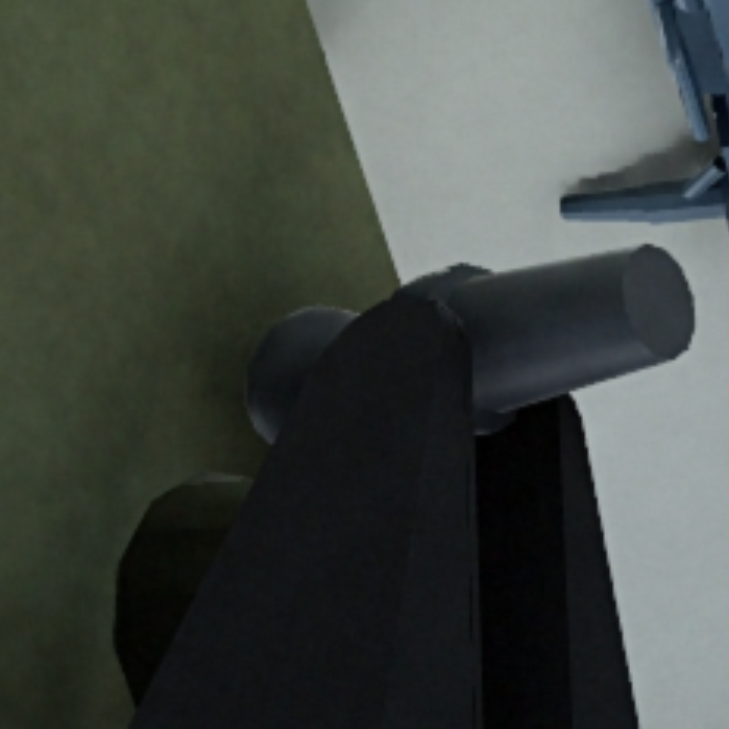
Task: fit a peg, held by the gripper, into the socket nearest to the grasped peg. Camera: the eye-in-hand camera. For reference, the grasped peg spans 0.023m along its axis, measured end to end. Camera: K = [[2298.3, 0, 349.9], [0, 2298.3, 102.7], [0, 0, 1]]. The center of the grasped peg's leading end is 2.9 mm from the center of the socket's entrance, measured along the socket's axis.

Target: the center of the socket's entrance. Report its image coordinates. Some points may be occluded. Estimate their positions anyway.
[221, 615]
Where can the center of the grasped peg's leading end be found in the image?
[268, 399]
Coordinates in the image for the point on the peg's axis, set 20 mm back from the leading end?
[601, 317]
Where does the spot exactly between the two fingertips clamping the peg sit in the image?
[460, 296]
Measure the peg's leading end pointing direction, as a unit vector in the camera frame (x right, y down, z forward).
[-0.71, 0.25, 0.66]
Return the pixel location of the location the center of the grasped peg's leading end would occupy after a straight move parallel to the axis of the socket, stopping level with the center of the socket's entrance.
[225, 404]
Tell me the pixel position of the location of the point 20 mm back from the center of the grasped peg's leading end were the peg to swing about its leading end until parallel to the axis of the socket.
[608, 358]
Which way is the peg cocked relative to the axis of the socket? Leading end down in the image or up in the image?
Down
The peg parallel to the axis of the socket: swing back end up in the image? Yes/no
No
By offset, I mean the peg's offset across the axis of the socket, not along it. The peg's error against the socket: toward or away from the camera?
Away
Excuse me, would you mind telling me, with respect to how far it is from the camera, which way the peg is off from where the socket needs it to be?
Too far from the camera
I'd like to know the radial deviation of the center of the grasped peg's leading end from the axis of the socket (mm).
9.8 mm
